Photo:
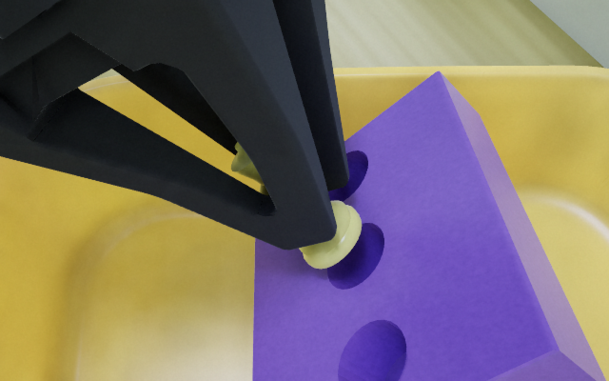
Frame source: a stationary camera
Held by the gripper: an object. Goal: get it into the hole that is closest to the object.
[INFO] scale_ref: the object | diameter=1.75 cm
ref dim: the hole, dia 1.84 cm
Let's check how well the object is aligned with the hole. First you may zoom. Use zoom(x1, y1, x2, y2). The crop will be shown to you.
zoom(160, 120, 420, 380)
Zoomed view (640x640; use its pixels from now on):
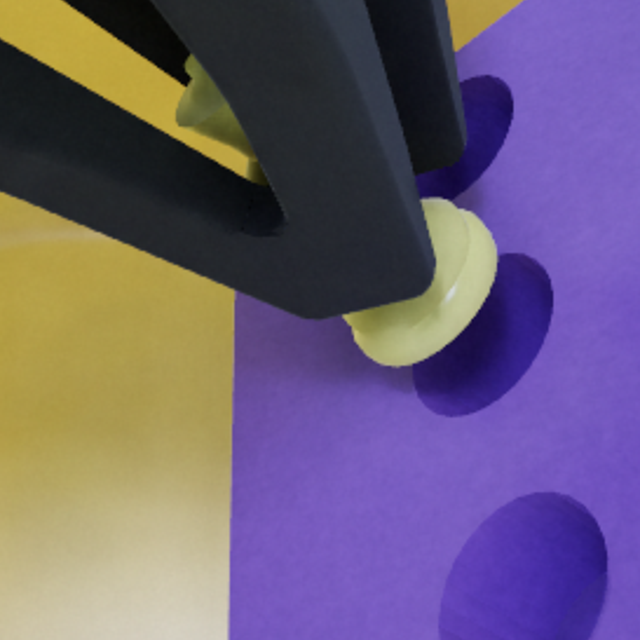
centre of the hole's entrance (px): (480, 333)
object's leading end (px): (431, 294)
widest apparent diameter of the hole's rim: 183 px
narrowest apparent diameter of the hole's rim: 113 px
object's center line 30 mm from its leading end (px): (224, 106)
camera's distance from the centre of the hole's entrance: 14.8 cm
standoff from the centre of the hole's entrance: 6 mm
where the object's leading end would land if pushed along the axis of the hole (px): (469, 322)
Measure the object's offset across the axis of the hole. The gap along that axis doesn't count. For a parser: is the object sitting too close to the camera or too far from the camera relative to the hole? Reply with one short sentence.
It is too far from the camera.
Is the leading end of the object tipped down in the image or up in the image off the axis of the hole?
down
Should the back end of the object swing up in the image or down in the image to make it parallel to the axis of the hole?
down
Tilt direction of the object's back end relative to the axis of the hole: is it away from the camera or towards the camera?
away
